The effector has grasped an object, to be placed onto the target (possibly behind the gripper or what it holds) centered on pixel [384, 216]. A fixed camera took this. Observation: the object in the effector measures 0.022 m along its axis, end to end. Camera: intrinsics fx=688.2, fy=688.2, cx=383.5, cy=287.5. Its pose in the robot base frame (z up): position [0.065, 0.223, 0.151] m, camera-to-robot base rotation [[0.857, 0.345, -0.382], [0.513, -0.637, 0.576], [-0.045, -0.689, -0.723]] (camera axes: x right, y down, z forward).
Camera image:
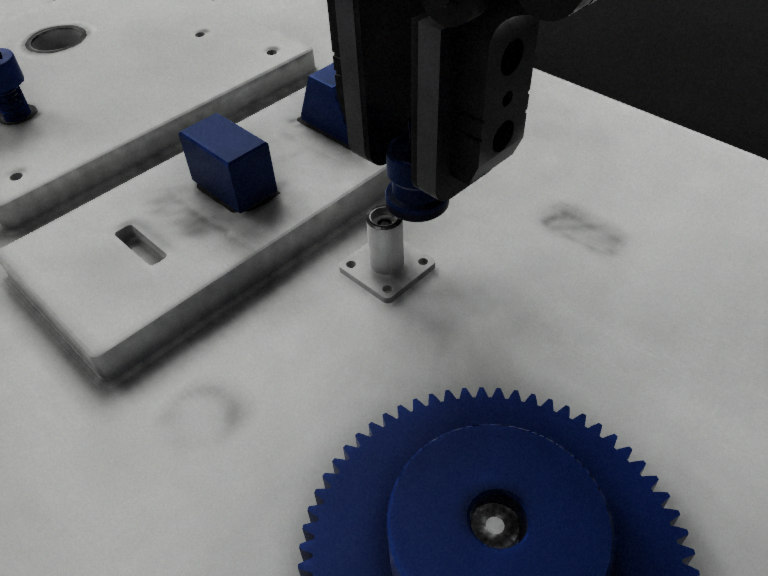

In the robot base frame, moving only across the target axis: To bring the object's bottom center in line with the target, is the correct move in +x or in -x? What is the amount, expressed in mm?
5.4 mm -x
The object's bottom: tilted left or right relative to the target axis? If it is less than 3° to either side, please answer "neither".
neither
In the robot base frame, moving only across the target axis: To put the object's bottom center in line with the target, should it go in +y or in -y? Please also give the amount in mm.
5.7 mm -y
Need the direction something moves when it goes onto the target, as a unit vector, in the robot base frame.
[0.00, 0.00, -1.00]
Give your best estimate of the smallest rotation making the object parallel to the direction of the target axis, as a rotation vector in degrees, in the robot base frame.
[1, 0, 0]
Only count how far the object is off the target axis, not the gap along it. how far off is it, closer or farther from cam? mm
farther, 2.1 mm
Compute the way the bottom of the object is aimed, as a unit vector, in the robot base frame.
[0.00, -0.01, -1.00]
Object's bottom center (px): (417, 202)
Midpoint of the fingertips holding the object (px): (425, 130)
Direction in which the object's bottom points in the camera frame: [0.03, 0.69, 0.72]
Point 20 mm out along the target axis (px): (379, 141)
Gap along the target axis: 1.8 mm
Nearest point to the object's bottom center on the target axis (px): (383, 209)
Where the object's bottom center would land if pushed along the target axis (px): (417, 208)
